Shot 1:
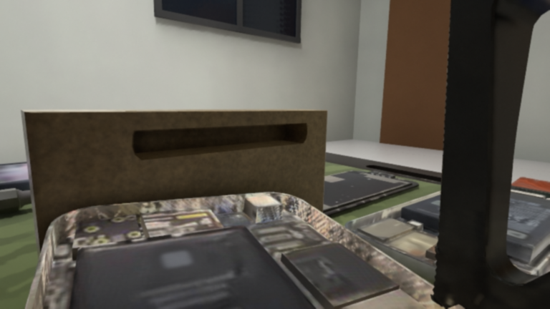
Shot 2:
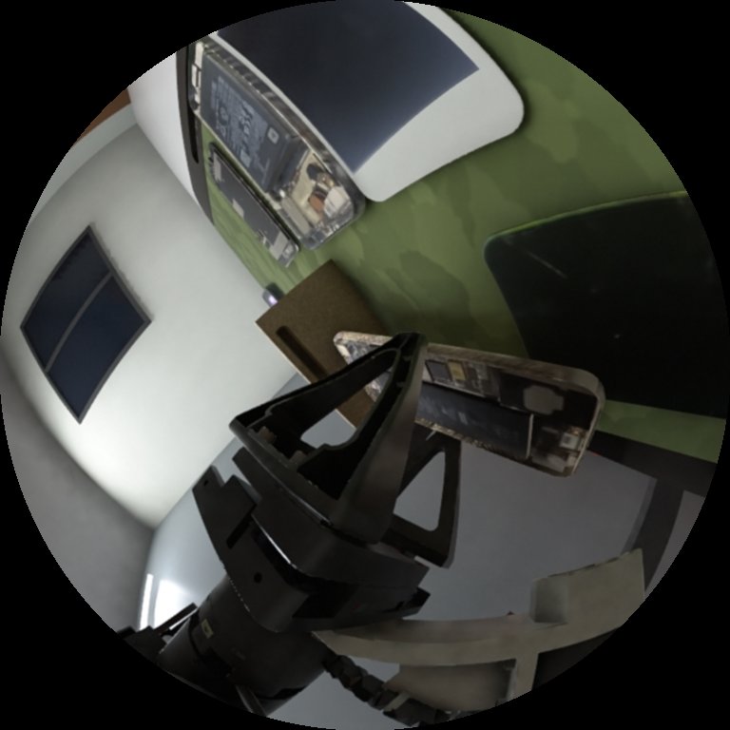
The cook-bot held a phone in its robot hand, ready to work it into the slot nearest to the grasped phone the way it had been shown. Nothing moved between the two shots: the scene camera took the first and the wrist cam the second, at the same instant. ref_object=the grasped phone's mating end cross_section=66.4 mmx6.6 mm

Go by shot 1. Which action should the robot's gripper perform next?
Swing the phone's back end 9.7° toward the top of the picture and 8.6° away from the viewer, pivoting on its leading end. Roll it 2.7° anticlockwise, as seen from its back end. Move the phone 25 mm toward the top of the picture and 12 mm away from the viewer. Then push it straight in.
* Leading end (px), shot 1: (191, 206)
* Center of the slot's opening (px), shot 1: (238, 138)
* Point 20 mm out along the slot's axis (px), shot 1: (277, 144)
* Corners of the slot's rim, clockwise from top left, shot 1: (131, 130), (307, 123), (306, 143), (132, 161)
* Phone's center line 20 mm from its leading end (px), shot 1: (213, 239)
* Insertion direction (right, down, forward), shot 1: [-0.66, -0.14, 0.74]
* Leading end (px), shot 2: (357, 370)
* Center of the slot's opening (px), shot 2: (314, 366)
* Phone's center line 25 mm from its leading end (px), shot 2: (382, 378)
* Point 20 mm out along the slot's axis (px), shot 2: (324, 370)
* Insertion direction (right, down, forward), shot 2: [-0.45, -0.10, 0.89]
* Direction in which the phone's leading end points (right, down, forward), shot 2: [-0.63, -0.18, 0.76]
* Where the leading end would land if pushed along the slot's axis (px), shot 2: (353, 369)
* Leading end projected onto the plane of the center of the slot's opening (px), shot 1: (182, 201)

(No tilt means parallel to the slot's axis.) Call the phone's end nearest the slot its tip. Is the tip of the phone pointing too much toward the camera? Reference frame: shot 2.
Yes

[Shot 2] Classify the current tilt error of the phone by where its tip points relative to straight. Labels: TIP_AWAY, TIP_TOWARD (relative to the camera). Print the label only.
TIP_TOWARD
